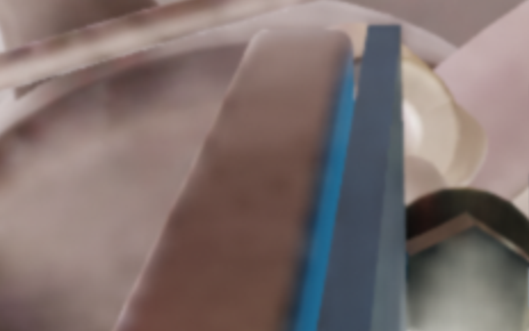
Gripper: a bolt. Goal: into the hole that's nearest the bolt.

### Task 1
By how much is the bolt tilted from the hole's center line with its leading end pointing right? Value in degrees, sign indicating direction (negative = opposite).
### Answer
2
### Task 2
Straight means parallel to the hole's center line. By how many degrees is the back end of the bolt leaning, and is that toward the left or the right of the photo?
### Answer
2°, toward the left.
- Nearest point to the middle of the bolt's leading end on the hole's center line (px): x=397, y=156
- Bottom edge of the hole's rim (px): x=382, y=166
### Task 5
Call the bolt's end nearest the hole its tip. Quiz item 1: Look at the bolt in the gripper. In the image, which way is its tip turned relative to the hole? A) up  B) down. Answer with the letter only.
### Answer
B
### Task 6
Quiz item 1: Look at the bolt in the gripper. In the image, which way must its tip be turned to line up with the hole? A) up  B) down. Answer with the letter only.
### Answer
A
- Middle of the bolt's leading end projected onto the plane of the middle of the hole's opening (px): x=393, y=162
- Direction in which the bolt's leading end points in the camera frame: [-0.08, -0.21, 0.97]
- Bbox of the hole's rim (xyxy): [348, 99, 416, 166]
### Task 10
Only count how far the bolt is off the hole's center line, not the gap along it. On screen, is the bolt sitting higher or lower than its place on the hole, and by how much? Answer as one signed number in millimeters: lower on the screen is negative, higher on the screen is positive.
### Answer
-2.9 mm
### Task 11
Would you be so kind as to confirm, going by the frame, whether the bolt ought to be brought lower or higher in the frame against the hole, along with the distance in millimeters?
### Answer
Higher, 2.9 mm
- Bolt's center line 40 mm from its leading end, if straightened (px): x=493, y=322
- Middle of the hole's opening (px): x=382, y=133
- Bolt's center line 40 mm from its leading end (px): x=469, y=297
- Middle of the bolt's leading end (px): x=409, y=187
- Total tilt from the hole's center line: 3 degrees
